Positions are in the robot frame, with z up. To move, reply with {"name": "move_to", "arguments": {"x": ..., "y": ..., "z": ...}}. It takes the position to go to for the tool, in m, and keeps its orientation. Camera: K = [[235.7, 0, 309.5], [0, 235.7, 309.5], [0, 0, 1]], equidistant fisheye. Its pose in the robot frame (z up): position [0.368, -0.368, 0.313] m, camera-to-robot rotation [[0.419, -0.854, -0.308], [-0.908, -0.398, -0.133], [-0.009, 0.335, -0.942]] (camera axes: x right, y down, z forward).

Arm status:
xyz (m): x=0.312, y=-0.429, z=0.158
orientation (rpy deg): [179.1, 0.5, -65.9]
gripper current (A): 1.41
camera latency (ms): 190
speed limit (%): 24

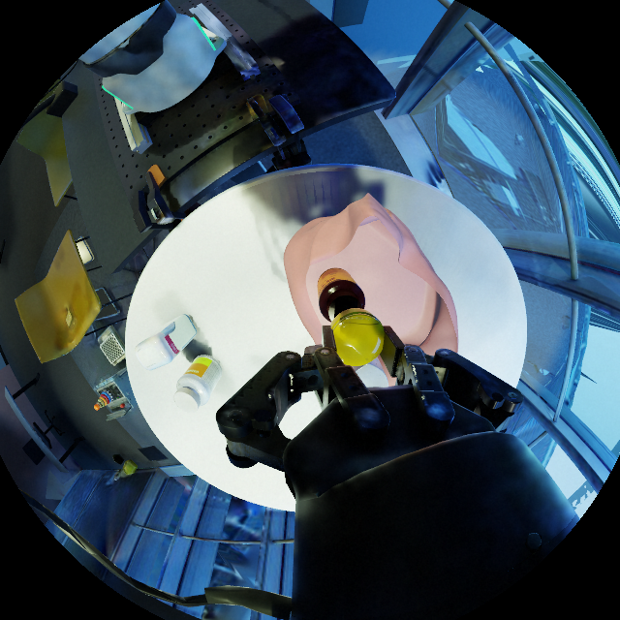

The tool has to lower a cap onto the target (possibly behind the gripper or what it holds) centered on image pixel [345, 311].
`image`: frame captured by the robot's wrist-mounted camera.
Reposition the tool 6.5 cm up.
{"name": "move_to", "arguments": {"x": 0.312, "y": -0.429, "z": 0.223}}
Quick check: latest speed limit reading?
24%
